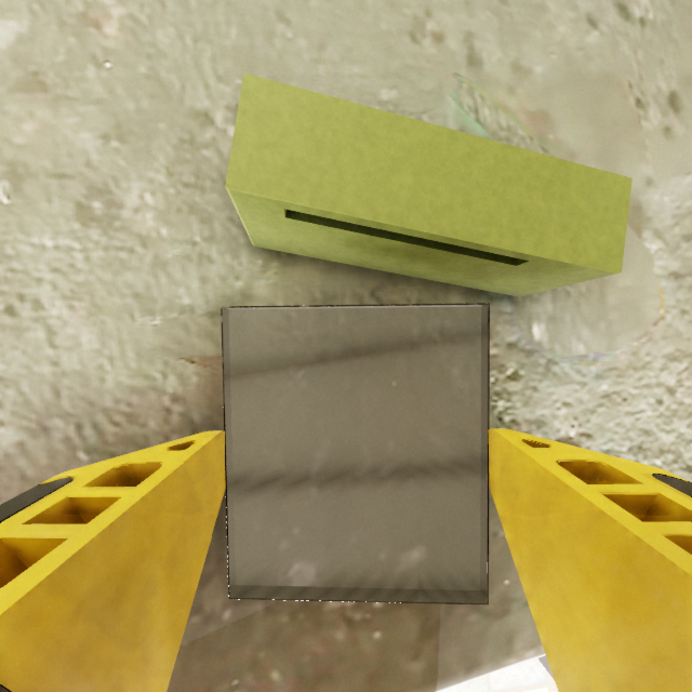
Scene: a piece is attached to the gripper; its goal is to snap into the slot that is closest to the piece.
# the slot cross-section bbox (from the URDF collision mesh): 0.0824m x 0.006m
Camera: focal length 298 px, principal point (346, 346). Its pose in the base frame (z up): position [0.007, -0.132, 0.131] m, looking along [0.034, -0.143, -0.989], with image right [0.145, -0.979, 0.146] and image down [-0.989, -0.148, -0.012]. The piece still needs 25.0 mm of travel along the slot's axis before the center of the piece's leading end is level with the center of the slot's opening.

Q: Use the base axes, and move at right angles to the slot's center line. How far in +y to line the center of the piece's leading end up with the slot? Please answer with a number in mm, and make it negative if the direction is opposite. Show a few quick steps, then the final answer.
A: Move right ≈ 14.9 mm, along [0.00, -0.97, 0.23]
Move away from the camera ≈ 6.2 mm, along [0.00, -0.23, -0.97]
y: 14.9 × -0.97 + 6.2 × -0.23 = -15.9 mm
=> -15.9

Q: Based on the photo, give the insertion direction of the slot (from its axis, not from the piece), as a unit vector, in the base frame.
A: [1.00, 0.00, 0.00]

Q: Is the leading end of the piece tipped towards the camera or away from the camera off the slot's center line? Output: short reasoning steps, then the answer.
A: If it were straight, the piece would be seen about 80° from end-on
It's seen about 84° from end-on
Its back end leans 84 - 80 = 4° away from the camera, so its leading end points towards the camera
=> towards

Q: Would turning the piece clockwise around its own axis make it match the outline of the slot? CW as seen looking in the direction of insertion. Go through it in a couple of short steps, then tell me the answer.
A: Across its leading end, its midline runs from (224, 307) to (485, 303)
Matched to the slot, that would run from (216, 304) to (475, 306)
So it's rolled about 9° counterclockwise
=> yes

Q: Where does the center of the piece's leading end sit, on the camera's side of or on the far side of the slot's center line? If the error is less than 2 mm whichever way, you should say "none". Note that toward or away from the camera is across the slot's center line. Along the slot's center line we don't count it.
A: camera's side

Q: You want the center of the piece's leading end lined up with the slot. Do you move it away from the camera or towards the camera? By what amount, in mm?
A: 6.2 mm away

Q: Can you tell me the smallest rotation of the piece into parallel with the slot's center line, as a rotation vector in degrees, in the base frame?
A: [0, 2, -9]

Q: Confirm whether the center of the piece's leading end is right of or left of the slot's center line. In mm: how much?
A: 14.9 mm left

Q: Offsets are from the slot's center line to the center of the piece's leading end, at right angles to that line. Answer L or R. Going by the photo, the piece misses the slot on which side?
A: L

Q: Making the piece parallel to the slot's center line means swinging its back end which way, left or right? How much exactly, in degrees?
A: 9 degrees left

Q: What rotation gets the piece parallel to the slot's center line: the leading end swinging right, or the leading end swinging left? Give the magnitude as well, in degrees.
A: 9 degrees right

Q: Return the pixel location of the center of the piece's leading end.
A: (354, 305)

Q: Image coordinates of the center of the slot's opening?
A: (411, 239)

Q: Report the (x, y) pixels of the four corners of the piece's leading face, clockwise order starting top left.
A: (220, 306), (489, 302), (482, 304), (227, 307)

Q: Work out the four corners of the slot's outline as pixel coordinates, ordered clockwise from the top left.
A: (284, 208), (529, 260), (516, 265), (285, 217)

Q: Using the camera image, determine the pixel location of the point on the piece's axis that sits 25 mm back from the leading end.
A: (355, 385)

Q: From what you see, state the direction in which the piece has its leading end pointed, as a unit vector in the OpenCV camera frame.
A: [-0.01, -1.00, -0.03]

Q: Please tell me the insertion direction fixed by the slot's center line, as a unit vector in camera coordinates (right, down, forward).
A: [0.14, -0.99, 0.03]

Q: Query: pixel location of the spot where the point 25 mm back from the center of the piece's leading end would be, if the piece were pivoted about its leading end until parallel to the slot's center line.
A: (342, 385)

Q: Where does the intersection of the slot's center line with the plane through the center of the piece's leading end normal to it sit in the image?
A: (400, 314)
